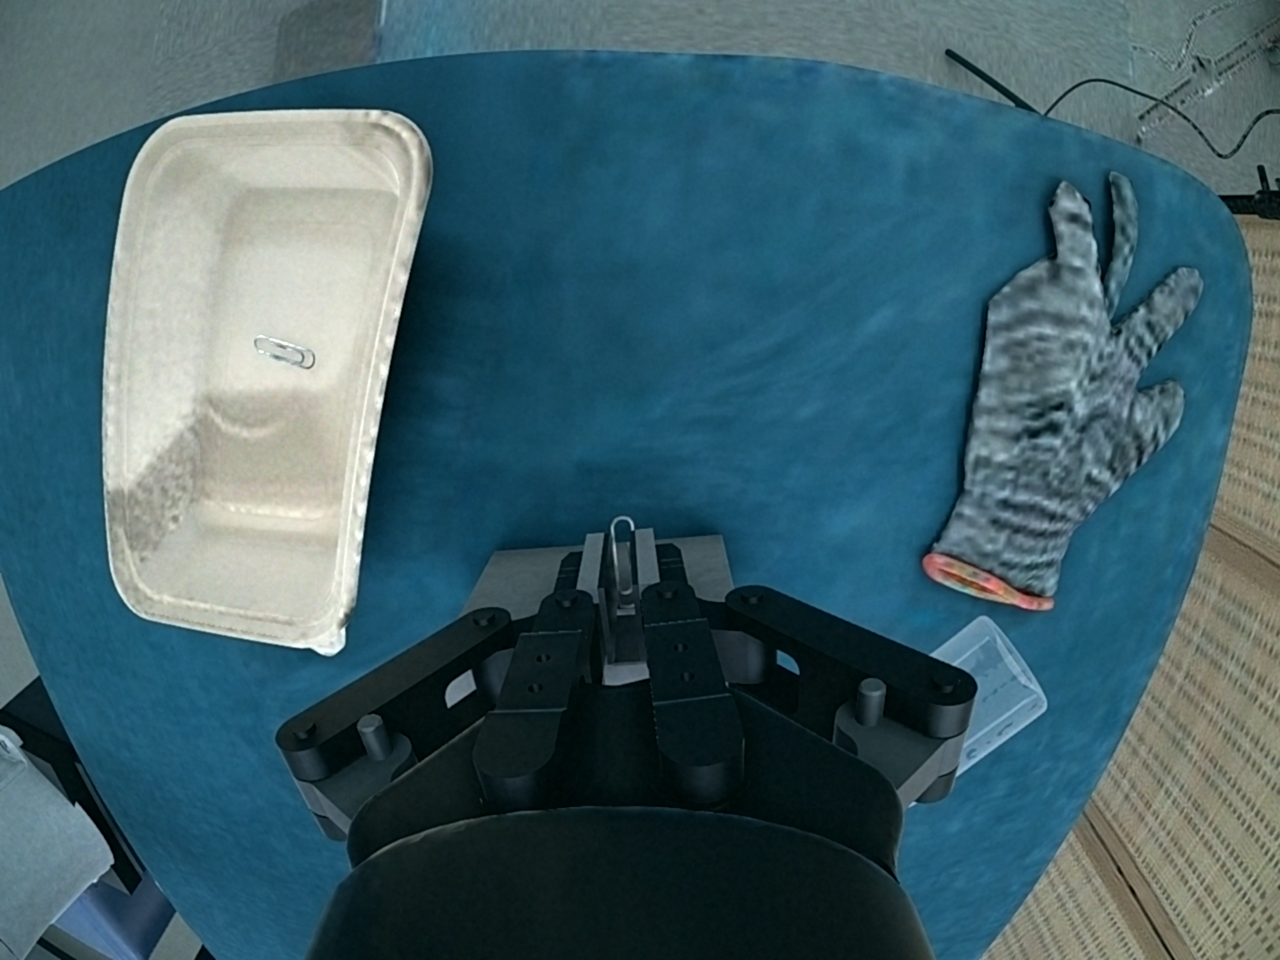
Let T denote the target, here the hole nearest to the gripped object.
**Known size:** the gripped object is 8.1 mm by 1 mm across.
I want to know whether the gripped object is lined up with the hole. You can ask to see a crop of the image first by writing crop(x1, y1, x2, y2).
crop(540, 480, 680, 620)
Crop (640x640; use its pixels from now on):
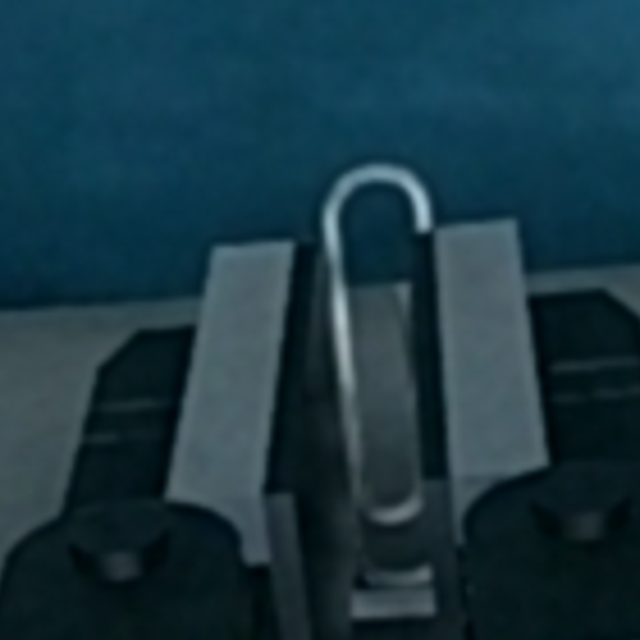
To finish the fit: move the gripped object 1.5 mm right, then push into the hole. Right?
Not yet. That move goes the wrong way. Twist the gripped object 17 degrees clockwise, as seen from its back end. Shift the gripped object 1.5 mm left. Then push it straight in.
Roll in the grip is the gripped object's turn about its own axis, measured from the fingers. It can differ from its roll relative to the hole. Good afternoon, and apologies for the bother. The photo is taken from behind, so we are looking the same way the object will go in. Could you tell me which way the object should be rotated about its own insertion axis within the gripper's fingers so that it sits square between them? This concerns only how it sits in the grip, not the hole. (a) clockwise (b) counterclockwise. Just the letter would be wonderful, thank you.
a
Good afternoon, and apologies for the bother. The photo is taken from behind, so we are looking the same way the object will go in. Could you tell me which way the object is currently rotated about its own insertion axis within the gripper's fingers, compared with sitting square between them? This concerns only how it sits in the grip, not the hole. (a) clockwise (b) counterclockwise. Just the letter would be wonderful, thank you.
b
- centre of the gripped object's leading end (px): [409, 585]
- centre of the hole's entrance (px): [388, 602]
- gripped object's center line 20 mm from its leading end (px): [380, 313]
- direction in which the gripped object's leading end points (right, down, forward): [0.09, 0.95, 0.30]
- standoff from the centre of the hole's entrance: 1.1 mm
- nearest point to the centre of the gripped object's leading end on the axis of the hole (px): [386, 588]
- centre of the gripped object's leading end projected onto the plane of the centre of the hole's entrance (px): [410, 599]
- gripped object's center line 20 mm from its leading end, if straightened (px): [377, 316]
